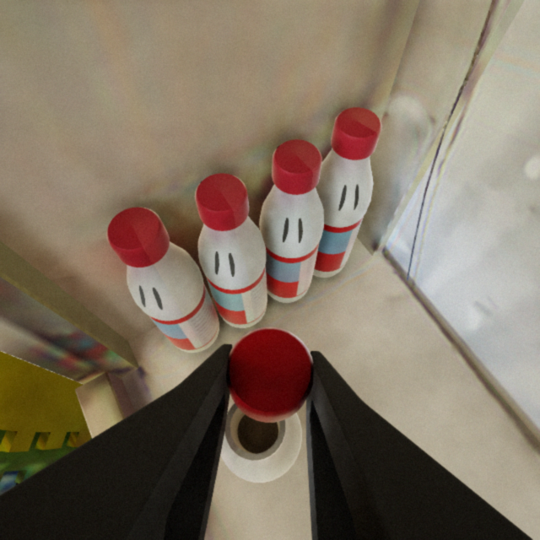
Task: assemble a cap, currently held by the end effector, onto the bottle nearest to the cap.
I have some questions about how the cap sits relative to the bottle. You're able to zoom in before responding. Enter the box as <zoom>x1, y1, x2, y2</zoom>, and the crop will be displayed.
<zoom>110, 280, 320, 490</zoom>
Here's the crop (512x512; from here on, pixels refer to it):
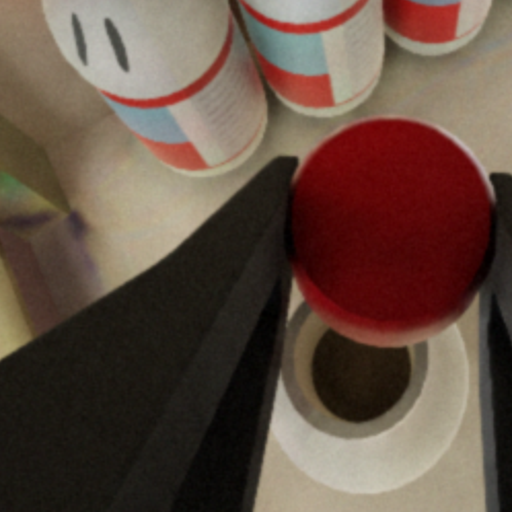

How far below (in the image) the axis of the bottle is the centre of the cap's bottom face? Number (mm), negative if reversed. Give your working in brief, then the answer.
Leading end at x=389, y=240, bottle at x=354, y=355
Gap along the axis ≈ 22.4 mm
Pushed straight on, it lands at x=390, y=267
Its miss has a component of 88.0 px up in the image
Scale that way ≈ 7.31 px/mm
Offset = 88.0 / 7.31 = 12.0 mm
Answer: -12.0

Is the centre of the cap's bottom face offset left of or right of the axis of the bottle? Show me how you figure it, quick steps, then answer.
Leading end at x=389, y=240, bottle at x=354, y=355
Gap along the axis ≈ 22.4 mm
Pushed straight on, it lands at x=390, y=267
Its miss has a component of 35.0 px right
Scale that way ≈ 6.89 px/mm
Offset = 35.0 / 6.89 = 5.1 mm
Answer: right

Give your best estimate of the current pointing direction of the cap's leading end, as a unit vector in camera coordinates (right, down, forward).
[-0.02, 0.45, 0.89]

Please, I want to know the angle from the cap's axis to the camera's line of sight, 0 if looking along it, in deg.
10

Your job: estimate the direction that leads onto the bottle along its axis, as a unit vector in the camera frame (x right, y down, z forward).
[0.00, 0.45, 0.89]

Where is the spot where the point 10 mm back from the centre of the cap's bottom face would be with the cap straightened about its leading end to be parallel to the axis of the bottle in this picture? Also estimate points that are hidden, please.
x=388, y=224

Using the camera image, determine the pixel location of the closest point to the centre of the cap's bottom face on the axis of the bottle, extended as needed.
x=346, y=343
